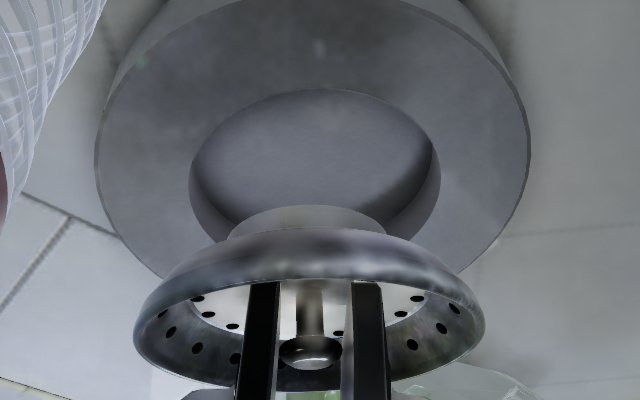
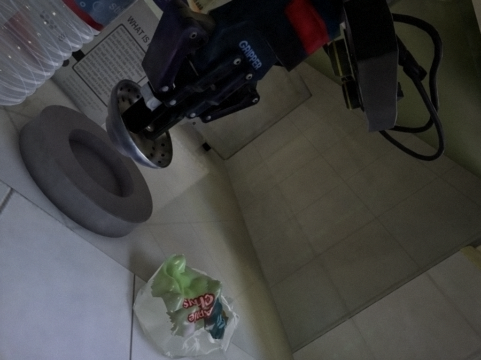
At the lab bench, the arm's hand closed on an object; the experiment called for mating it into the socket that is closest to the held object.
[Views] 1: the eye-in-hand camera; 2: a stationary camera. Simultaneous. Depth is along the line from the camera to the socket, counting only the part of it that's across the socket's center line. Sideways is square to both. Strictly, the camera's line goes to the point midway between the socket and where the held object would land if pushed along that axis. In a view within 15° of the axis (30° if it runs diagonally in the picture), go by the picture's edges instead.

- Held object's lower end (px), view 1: x=307, y=244
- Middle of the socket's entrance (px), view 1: x=315, y=193
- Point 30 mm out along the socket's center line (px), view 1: x=320, y=273
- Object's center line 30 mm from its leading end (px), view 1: x=311, y=362
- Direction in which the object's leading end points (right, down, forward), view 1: [-0.04, -0.85, 0.52]
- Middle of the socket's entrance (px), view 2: x=103, y=163
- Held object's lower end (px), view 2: x=121, y=135
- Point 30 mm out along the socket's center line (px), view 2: x=129, y=142
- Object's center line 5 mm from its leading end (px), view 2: x=126, y=133
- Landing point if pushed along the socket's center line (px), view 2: x=97, y=154
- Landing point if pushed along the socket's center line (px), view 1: x=303, y=172
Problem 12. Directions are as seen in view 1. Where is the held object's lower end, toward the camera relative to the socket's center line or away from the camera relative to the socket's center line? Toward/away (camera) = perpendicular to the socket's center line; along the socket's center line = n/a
Toward
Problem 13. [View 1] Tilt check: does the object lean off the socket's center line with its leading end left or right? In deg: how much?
Right, 1°
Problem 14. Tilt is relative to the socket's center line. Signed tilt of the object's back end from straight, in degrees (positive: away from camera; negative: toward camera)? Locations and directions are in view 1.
+16°
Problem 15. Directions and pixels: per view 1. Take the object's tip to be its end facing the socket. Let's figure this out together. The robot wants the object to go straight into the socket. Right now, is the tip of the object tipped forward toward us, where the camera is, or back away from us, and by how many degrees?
Forward toward us, 16 degrees.
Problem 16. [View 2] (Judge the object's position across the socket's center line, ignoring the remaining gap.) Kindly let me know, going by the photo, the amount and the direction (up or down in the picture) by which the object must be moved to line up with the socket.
Down, 8.7 mm
